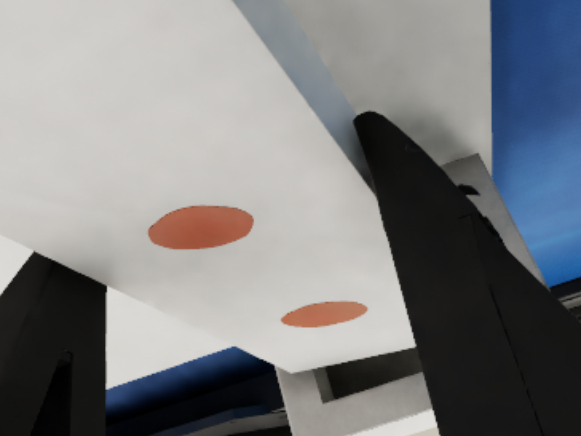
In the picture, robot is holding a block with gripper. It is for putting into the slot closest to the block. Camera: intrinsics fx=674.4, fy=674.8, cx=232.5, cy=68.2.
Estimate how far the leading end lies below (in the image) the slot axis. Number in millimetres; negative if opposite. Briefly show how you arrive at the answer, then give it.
Leading end at (374, 325), slot at (404, 339)
Gap along the axis ≈ 7.3 mm
Pushed straight in, it lands at (377, 331)
Its miss has a component of 9.8 px up in the image
Scale that way ≈ 3.57 px/mm
Offset = 9.8 / 3.57 = 2.7 mm
So: -2.7
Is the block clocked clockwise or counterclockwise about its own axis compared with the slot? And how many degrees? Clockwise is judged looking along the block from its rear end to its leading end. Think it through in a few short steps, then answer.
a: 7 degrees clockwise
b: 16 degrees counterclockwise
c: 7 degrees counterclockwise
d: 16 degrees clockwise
Across its leading end, its midline runs from (287, 345) to (467, 304)
Matched to the slot, that would run from (290, 357) to (463, 292)
So it's rolled about 7° clockwise
So: a
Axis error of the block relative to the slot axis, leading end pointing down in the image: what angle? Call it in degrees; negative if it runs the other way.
1
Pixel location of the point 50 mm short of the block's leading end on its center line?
(317, 278)
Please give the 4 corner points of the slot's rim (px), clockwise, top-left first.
(303, 336), (484, 275), (515, 341), (322, 404)
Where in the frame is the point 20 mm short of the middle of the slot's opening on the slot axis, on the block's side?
(397, 324)
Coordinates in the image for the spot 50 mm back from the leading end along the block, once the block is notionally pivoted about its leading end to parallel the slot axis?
(346, 280)
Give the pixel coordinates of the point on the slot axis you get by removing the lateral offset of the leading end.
(402, 334)
